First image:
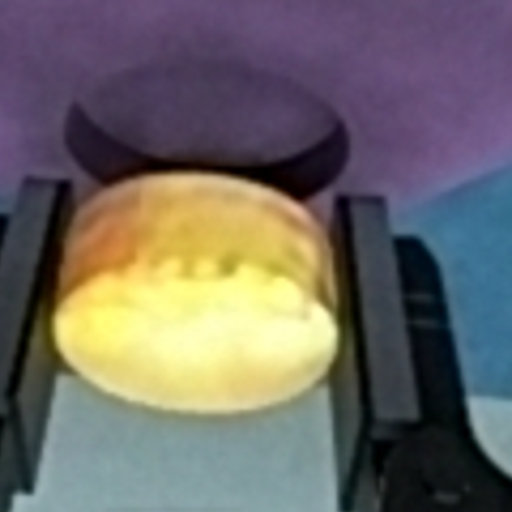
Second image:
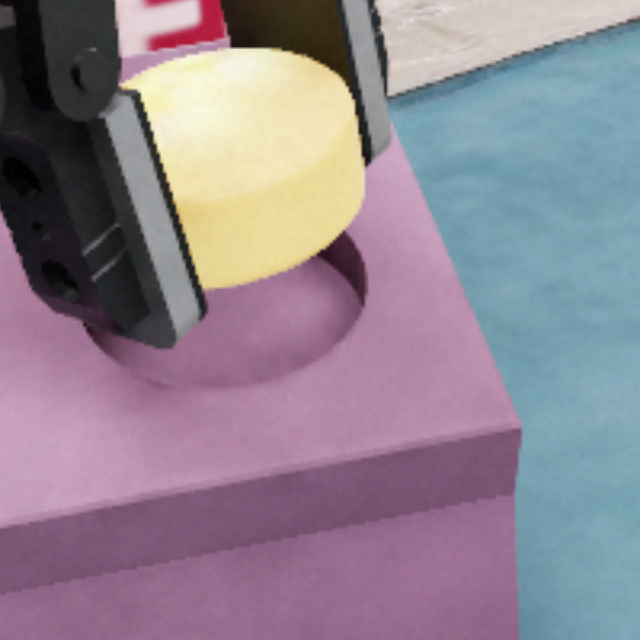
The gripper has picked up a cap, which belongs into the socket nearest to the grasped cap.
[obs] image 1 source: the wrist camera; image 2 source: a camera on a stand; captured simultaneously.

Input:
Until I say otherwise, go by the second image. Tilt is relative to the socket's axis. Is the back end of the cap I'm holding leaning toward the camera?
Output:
No.
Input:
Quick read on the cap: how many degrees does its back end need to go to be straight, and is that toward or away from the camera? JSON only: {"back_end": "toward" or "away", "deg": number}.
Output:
{"back_end": "toward", "deg": 7.4}
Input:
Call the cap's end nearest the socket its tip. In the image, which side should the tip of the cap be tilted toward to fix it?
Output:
Left
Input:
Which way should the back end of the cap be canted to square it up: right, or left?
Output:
It should be canted right.
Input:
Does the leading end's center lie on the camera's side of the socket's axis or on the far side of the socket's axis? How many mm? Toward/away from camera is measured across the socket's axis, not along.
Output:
Camera's side, 2.3 mm
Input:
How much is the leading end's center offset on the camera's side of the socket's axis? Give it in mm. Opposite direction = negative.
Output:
2.3
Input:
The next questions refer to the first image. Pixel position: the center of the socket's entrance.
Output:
(205,147)
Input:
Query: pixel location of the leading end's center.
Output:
(196,250)
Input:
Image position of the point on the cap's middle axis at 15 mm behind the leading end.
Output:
(191,340)
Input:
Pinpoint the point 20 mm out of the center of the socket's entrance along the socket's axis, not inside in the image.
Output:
(197,266)
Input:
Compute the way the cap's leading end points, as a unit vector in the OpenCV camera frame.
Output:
[0.06, -0.67, 0.74]
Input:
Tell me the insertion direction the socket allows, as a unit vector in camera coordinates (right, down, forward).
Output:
[0.07, -0.79, 0.61]
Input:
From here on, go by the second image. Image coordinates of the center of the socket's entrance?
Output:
(221,284)
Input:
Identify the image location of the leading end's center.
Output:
(232,214)
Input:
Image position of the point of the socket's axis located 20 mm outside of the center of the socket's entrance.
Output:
(214,183)
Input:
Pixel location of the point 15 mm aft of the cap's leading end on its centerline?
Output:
(213,126)
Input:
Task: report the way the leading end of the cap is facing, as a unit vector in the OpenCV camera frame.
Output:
[0.17, 0.72, 0.67]
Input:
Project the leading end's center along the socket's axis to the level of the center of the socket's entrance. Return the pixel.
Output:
(237,293)
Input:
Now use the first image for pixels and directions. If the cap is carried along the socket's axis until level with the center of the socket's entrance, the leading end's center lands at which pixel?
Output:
(203,158)
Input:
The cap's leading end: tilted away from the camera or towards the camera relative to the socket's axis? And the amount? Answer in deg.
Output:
Away, 10.3 deg
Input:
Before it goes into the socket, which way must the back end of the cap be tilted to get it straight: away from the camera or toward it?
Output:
The back end must be tilted 10.3° away from the camera.
